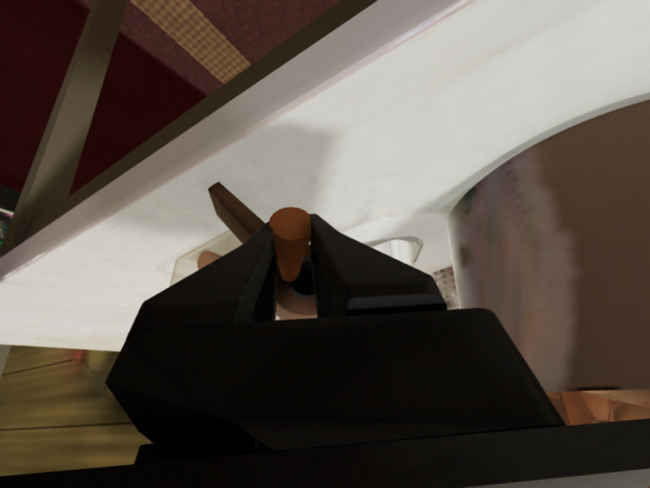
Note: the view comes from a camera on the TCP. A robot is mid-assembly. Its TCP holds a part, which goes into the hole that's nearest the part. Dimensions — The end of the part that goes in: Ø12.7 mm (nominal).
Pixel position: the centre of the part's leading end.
[289, 275]

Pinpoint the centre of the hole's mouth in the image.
[307, 278]

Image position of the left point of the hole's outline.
[289, 275]

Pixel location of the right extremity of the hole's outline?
[324, 280]

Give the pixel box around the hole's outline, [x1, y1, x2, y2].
[289, 261, 324, 295]

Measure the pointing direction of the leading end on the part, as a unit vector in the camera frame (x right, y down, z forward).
[-0.11, 0.58, 0.81]

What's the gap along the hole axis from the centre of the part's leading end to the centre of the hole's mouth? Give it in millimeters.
1.3 mm

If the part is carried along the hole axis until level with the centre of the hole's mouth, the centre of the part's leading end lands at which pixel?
[289, 276]

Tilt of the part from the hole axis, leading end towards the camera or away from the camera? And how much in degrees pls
towards, 10.2°

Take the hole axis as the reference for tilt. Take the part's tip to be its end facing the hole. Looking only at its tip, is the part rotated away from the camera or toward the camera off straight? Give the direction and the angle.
Toward the camera, 10.2°

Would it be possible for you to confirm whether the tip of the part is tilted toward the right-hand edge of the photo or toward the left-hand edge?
It is tilted toward the right-hand edge.

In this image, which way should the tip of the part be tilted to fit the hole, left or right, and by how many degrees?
Left, 1.5 degrees

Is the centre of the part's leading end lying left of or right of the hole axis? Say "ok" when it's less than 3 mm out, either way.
left

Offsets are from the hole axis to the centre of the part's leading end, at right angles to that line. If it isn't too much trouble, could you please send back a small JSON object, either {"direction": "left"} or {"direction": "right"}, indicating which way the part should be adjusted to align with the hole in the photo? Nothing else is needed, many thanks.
{"direction": "right"}
